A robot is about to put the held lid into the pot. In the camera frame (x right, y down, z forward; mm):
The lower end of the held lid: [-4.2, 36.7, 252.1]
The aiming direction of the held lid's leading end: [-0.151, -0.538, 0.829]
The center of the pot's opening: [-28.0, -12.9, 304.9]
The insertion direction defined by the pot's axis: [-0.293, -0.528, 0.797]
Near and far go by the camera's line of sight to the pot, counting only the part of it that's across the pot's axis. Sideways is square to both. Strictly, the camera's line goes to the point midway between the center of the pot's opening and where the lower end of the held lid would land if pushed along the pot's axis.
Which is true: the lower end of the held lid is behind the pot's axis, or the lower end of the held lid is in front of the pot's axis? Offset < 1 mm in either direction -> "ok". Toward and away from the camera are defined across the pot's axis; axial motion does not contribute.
behind

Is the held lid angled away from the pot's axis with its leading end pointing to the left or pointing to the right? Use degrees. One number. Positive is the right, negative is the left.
8

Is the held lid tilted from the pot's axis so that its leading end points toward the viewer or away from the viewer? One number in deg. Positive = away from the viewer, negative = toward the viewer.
3
